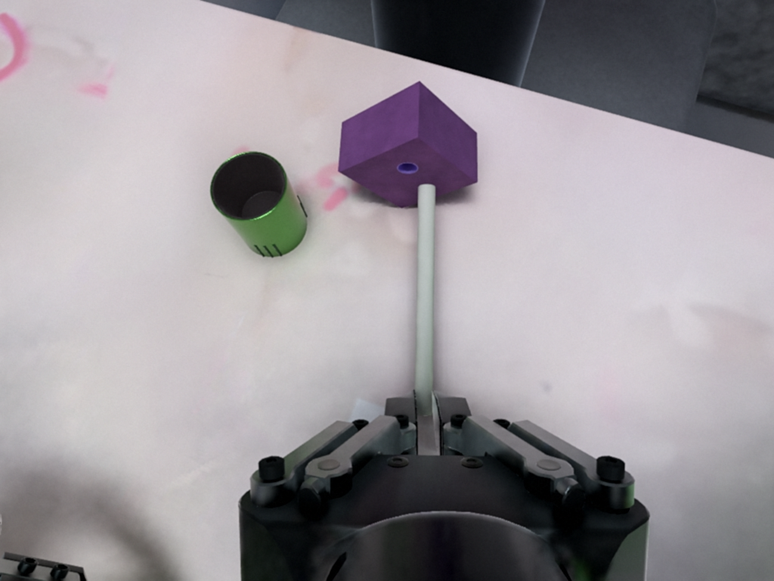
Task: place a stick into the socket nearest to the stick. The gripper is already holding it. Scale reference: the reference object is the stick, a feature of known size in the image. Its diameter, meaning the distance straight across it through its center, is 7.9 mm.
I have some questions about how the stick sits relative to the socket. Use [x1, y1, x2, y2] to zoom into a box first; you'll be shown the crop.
[390, 150, 490, 250]
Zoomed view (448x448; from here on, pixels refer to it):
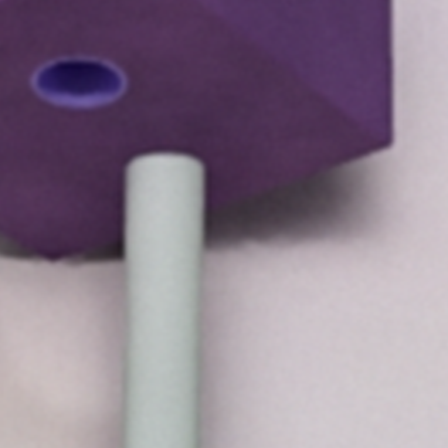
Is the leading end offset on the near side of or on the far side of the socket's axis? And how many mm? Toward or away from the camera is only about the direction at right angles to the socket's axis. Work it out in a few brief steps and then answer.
Leading end at (165, 164), socket at (79, 82)
Gap along the axis ≈ 5.1 mm
Pushed straight in, it lands at (166, 120)
Its miss has a component of 36.1 px to the far side
Scale that way ≈ 5.06 px/mm
Offset = 36.1 / 5.06 = 7.1 mm
=> 7.1 mm to the far side
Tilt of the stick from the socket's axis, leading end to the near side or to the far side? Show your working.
Leading end at (165, 164)
20 mm back along its center line: (162, 354)
If it were straight, that would be at (161, 341)
The difference has a component of 16.5 px to the far side
At about 4.1 px/mm, that's 16.5 / 4.1 = 4.0 mm
Its rear end leans asin(4.0 / 20) = 12° that way, so its leading end points to the near side
=> Near side
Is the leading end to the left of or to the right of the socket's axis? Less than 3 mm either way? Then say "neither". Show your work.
Leading end at (165, 164), socket at (79, 82)
Gap along the axis ≈ 5.1 mm
Pushed straight in, it lands at (166, 120)
Its miss has a component of 88.1 px right
Scale that way ≈ 9.74 px/mm
Offset = 88.1 / 9.74 = 9.0 mm
=> Right
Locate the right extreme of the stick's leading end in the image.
(204, 164)
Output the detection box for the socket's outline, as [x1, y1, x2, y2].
[36, 59, 122, 105]
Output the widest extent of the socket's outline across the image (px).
86
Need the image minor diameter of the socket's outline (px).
45
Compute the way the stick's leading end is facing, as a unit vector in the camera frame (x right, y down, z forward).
[0.02, -0.99, 0.10]
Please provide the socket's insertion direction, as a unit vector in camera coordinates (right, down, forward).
[0.04, -0.95, 0.29]
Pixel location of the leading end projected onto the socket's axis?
(77, 127)
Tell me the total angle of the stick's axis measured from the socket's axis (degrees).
12
